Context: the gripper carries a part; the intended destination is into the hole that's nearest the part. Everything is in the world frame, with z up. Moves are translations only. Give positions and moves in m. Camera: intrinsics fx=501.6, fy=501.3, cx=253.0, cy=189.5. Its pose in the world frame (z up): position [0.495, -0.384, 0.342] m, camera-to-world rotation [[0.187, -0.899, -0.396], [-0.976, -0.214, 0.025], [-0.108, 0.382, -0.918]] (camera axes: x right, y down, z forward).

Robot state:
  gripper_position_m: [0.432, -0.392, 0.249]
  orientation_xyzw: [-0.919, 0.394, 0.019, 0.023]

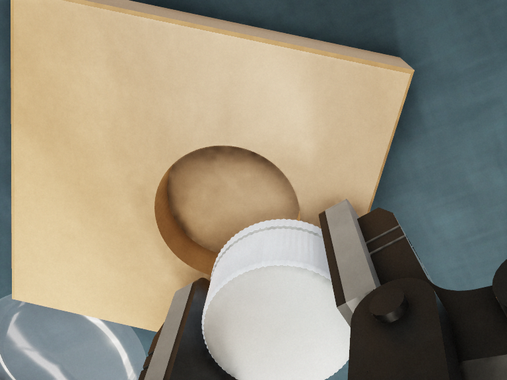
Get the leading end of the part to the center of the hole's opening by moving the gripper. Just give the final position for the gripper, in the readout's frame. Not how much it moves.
[0.442, -0.376, 0.243]
